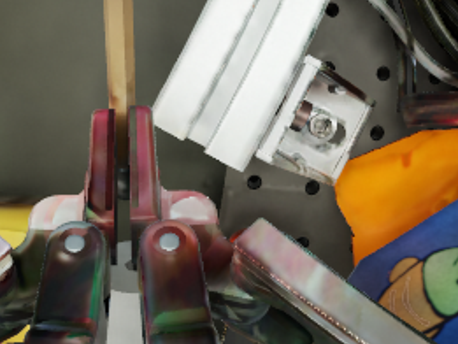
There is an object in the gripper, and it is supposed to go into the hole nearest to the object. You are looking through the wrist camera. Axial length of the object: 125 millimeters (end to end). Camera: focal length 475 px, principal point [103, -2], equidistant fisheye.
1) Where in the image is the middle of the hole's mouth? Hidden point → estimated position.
[136, 265]
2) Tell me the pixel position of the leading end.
[125, 194]
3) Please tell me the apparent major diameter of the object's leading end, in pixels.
22 px
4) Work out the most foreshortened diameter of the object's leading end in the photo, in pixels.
14 px
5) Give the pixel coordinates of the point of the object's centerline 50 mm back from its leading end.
[119, 47]
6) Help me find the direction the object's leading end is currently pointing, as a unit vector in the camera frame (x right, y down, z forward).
[0.05, 0.95, 0.30]
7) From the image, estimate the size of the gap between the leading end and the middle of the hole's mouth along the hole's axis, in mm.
30.0 mm
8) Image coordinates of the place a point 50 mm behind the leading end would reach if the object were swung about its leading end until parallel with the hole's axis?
[120, 35]
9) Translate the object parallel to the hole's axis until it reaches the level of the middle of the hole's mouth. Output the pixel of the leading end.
[127, 271]
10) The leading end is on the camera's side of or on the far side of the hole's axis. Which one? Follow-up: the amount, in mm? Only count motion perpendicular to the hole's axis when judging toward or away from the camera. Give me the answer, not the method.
Camera's side, 3.8 mm
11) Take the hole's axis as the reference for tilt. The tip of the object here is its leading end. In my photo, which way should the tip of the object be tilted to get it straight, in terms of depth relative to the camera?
Toward the camera
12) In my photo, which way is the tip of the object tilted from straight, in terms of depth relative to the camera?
Away from the camera
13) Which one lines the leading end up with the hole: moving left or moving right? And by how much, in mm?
Right, 3.1 mm
